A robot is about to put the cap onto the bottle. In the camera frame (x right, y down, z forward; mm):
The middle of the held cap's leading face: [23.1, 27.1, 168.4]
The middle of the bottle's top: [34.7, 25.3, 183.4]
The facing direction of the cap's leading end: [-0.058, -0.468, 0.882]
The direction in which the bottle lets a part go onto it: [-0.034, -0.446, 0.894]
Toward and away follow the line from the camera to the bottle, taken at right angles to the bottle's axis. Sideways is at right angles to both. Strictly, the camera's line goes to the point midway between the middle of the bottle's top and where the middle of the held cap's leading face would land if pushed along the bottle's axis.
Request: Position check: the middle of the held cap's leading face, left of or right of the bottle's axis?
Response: Left

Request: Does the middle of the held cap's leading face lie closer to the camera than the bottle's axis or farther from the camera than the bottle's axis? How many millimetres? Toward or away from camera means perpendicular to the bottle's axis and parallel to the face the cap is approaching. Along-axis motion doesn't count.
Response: Closer, 8.6 mm

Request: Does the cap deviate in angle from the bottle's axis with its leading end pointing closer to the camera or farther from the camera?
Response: Closer

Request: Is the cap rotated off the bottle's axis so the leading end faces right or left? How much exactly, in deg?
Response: Left, 0.8 degrees
